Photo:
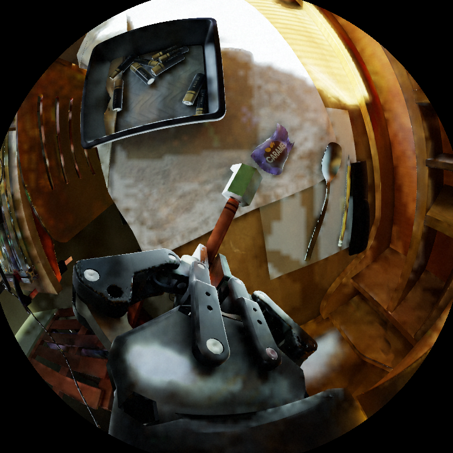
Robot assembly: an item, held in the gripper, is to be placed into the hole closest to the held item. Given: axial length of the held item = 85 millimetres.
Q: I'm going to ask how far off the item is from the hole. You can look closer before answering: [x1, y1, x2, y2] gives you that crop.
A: [180, 170, 280, 270]
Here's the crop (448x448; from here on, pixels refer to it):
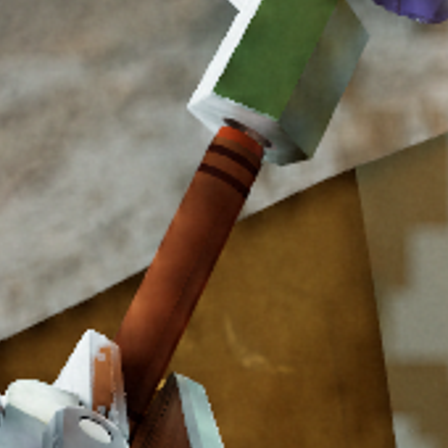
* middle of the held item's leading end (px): (243, 138)
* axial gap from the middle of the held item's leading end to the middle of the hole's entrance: 2 mm
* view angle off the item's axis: 68°
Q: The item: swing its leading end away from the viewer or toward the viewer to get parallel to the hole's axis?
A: toward
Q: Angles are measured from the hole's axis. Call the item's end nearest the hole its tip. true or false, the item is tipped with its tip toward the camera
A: false
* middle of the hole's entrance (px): (247, 133)
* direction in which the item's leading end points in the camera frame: [0.42, -0.88, 0.22]
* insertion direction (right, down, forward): [0.44, -0.88, 0.16]
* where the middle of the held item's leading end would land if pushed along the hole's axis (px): (248, 130)
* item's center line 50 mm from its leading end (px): (142, 350)
